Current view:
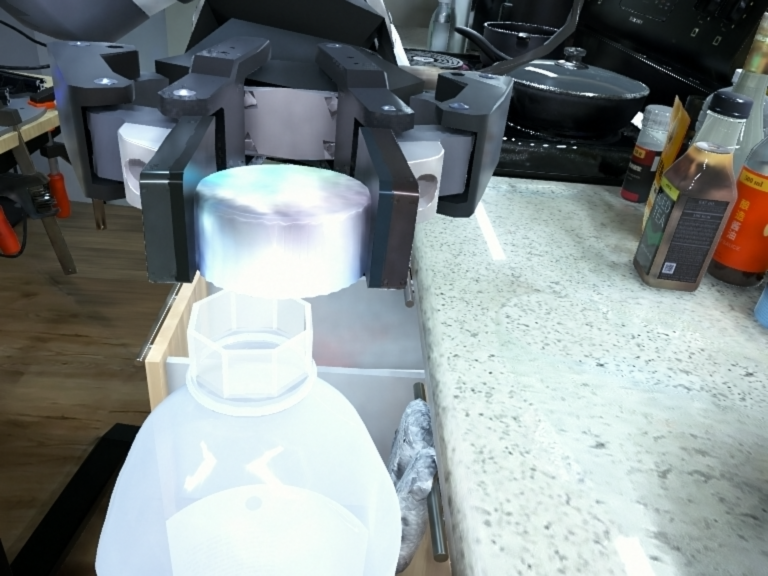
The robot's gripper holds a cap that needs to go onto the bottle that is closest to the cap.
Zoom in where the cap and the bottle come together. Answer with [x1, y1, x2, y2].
[80, 120, 470, 510]
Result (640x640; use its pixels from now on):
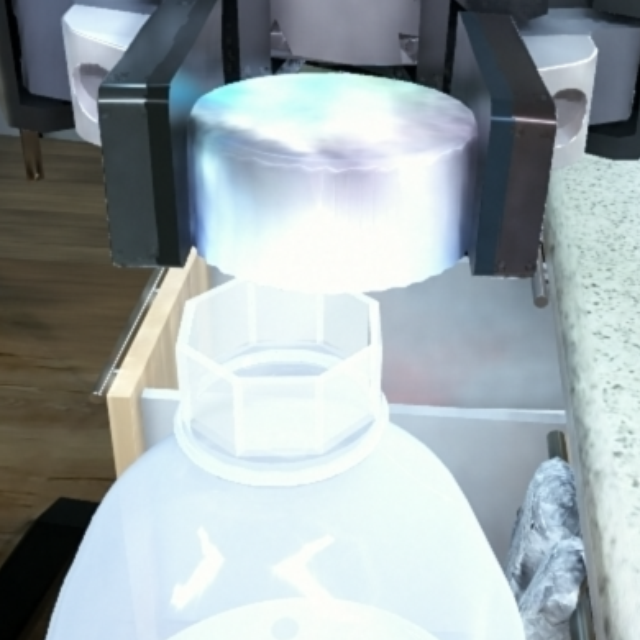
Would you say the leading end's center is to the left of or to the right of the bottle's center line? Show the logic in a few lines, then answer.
Leading end at (334, 230), bottle at (282, 323)
Gap along the axis ≈ 18.6 mm
Pushed straight on, it lands at (332, 354)
Its miss has a component of 50.4 px to the right
Scale that way ≈ 7.63 px/mm
Offset = 50.4 / 7.63 = 6.6 mm
Answer: Right
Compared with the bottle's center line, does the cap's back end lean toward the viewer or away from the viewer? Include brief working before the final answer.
If it were straight, the cap would be seen about 61° from end-on
It's seen about 65° from end-on
Its back end leans 65 - 61 = 4° away from the viewer, so its leading end points toward the viewer
Answer: Away
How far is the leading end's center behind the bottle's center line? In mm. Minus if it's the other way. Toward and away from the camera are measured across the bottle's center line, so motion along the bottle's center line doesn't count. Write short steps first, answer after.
Leading end at (334, 230), bottle at (282, 323)
Gap along the axis ≈ 18.6 mm
Pushed straight on, it lands at (332, 354)
Its miss has a component of 31.4 px toward the viewer
Scale that way ≈ 4.3 px/mm
Offset = 31.4 / 4.3 = 7.3 mm
Answer: -7.3
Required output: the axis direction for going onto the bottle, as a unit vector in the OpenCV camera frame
[-0.10, 0.85, 0.51]
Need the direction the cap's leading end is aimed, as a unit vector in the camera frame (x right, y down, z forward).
[-0.08, 0.89, 0.45]
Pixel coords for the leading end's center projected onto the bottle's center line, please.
(279, 202)
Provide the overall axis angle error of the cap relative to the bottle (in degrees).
4
